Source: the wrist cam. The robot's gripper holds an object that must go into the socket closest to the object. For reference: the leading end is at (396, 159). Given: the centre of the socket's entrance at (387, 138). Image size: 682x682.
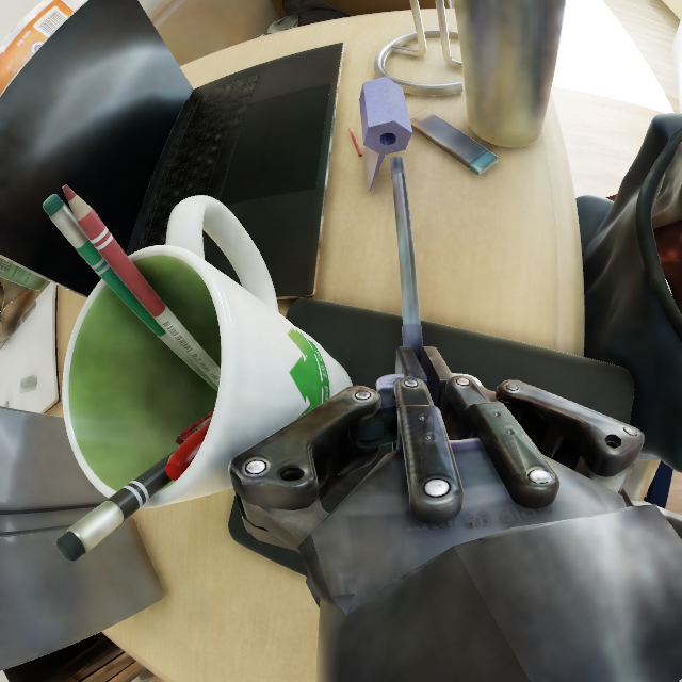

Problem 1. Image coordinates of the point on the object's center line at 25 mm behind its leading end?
(400, 189)
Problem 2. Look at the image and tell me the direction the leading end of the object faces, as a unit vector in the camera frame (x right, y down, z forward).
[-0.01, -0.98, 0.22]
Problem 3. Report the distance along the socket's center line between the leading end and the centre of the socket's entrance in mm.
23.5 mm
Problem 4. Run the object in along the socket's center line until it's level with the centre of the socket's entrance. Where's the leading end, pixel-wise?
(392, 135)
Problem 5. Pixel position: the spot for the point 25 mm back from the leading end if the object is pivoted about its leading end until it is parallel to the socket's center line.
(400, 189)
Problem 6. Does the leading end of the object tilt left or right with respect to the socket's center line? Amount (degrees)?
1 degree right
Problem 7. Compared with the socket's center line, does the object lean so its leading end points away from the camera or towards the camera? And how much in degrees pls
1 degree towards
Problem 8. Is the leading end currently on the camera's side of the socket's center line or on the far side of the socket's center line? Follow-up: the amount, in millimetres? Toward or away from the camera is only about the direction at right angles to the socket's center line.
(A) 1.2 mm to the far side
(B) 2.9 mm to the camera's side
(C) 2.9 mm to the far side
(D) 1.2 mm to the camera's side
B
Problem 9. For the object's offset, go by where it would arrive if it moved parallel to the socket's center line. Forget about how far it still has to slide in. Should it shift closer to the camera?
No
